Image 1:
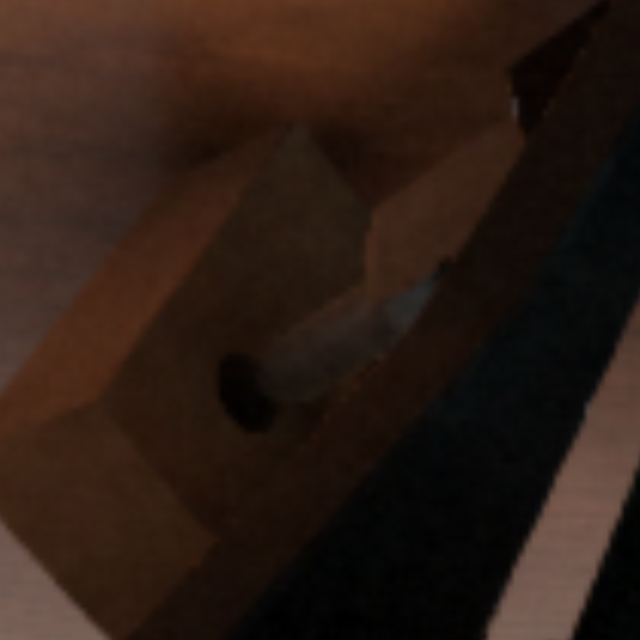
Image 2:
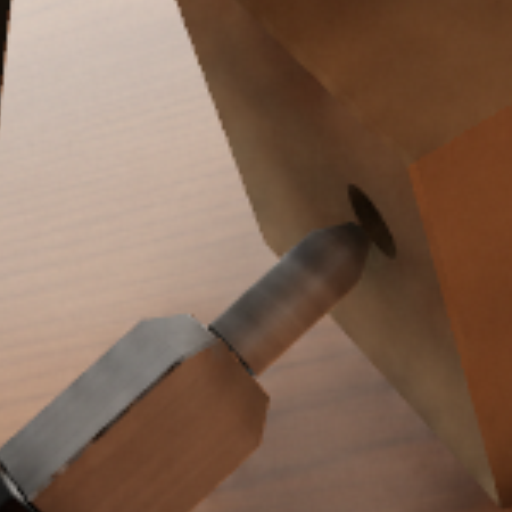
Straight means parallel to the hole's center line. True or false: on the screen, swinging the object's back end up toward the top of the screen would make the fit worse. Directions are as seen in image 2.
False
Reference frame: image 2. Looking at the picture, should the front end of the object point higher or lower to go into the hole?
lower
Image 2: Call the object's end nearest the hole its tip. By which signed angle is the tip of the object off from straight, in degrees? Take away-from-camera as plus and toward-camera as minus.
-4°
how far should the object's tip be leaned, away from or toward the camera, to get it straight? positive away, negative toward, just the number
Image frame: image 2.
+4°
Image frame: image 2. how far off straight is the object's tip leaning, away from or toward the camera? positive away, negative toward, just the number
-4°
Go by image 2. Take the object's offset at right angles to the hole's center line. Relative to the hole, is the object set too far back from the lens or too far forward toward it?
Too far back from the lens, 1.6 mm.
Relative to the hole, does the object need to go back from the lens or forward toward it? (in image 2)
Forward toward the lens, 1.6 mm.
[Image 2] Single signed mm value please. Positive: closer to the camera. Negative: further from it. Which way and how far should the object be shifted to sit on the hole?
1.6
